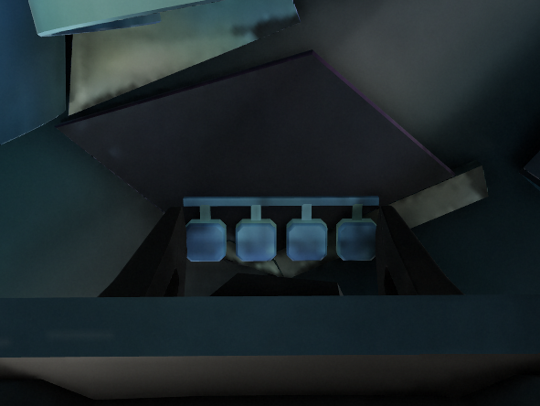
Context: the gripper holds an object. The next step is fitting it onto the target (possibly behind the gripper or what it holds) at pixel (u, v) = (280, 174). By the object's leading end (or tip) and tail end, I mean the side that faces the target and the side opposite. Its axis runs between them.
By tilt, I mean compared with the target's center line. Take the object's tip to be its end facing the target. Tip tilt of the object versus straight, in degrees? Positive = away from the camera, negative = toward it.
+2°
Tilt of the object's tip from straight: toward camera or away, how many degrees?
Away, 2°
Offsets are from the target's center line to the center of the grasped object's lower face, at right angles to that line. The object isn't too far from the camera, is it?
Yes, it is.
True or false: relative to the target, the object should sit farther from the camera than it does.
False
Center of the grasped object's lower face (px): (281, 226)
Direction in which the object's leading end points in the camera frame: [-0.02, -0.19, 0.98]
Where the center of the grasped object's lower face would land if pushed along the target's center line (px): (281, 224)
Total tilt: 2°
